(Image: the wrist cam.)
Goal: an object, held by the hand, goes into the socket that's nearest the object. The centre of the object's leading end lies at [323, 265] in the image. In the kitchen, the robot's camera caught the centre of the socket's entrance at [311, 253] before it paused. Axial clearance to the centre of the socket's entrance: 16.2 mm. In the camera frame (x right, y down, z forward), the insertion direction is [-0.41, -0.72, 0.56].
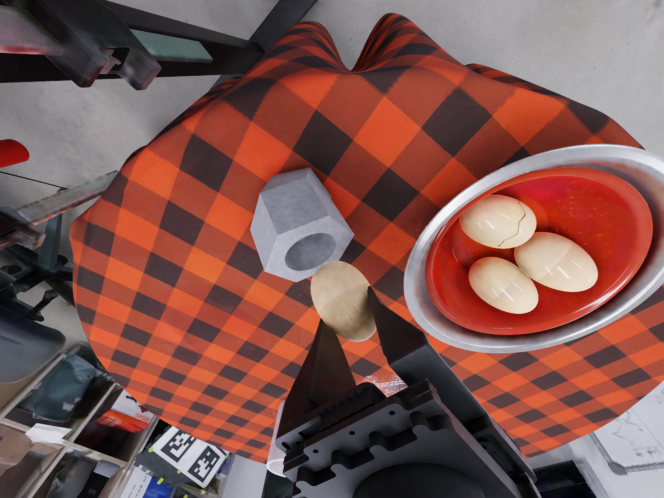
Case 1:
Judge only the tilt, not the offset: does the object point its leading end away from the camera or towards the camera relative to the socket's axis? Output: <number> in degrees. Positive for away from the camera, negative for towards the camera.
-14

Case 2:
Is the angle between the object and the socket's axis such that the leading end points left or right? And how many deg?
5 degrees left

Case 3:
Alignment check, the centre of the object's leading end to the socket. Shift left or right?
left
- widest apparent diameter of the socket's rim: 55 px
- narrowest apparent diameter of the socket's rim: 32 px
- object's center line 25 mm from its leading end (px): [339, 291]
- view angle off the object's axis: 72 degrees
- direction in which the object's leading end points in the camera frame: [-0.51, -0.79, 0.34]
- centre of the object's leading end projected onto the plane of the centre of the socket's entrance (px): [315, 250]
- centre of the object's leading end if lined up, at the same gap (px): [318, 267]
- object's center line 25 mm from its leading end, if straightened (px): [336, 290]
